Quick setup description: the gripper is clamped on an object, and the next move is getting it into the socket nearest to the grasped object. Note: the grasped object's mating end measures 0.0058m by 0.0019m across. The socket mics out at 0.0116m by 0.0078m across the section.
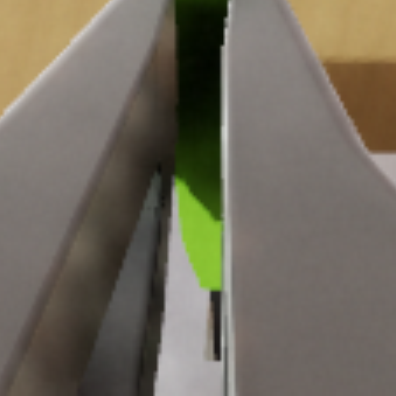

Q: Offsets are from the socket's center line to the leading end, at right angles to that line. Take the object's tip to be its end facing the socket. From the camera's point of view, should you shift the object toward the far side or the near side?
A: The near side
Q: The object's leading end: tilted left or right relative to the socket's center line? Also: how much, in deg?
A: 0 deg
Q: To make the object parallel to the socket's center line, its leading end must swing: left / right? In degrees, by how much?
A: 0 deg
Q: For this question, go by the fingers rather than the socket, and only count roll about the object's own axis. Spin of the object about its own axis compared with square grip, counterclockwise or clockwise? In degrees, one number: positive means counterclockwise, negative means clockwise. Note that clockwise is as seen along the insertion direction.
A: 2
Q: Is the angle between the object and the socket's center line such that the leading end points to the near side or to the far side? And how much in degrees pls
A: 7 deg to the far side
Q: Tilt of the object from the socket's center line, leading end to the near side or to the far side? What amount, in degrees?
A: 7 deg to the far side
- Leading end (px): (213, 279)
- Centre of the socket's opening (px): (271, 324)
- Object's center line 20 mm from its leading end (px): (203, 130)
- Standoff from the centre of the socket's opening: 4 mm
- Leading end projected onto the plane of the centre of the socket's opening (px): (215, 308)
